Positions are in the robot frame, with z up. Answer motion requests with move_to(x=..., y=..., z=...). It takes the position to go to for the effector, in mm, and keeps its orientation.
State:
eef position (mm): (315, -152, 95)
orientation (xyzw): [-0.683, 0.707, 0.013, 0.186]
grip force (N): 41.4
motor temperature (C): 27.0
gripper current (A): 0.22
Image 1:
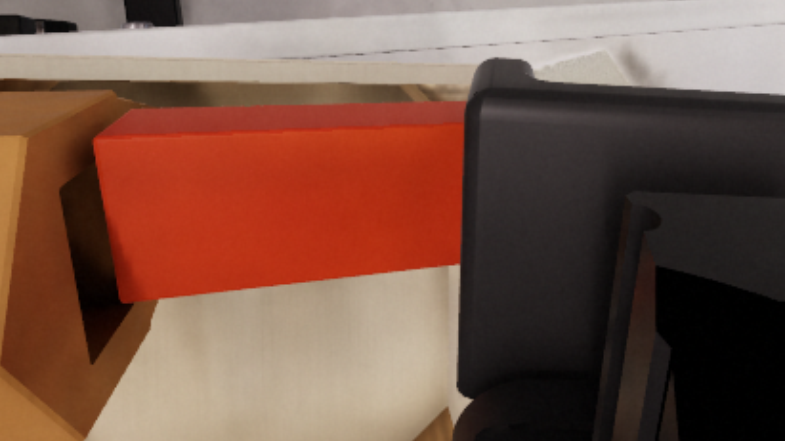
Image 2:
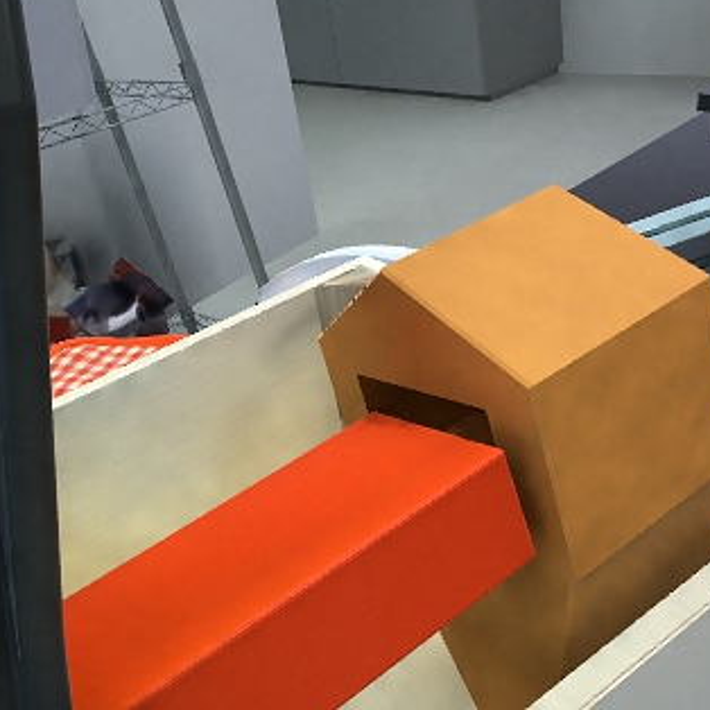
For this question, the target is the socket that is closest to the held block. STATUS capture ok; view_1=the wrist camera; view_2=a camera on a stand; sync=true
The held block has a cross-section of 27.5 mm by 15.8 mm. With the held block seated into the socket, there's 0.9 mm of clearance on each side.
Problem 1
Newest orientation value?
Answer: [-0.683, 0.707, 0.013, 0.186]
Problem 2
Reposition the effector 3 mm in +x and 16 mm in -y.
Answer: move_to(x=318, y=-168, z=95)
